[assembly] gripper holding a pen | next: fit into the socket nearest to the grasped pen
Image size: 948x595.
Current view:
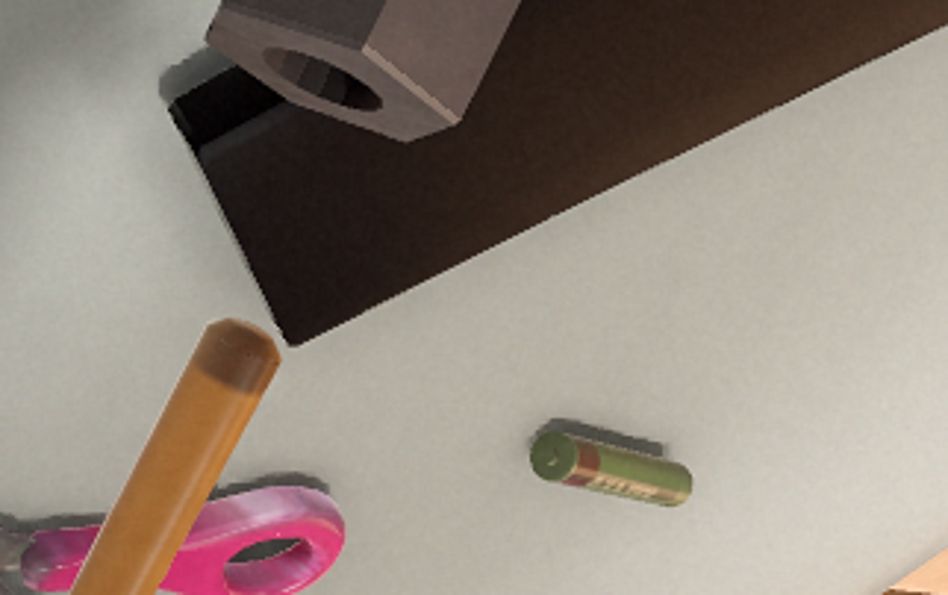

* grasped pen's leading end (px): [250, 329]
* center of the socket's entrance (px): [321, 80]
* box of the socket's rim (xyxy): [262, 47, 383, 111]
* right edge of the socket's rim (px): [383, 108]
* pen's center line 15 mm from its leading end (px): [177, 467]
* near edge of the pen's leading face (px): [246, 339]
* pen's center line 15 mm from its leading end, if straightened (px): [176, 479]
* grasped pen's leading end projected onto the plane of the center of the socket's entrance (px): [362, 105]
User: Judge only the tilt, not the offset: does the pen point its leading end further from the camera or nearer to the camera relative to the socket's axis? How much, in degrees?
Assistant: 15° nearer
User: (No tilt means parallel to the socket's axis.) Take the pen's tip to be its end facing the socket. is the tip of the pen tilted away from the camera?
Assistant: no
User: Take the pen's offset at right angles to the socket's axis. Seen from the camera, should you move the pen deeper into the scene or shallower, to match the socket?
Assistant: Shallower
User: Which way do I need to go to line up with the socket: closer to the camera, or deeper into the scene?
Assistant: Closer to the camera.
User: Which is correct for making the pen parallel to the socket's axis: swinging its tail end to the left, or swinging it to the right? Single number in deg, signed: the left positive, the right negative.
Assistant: -1
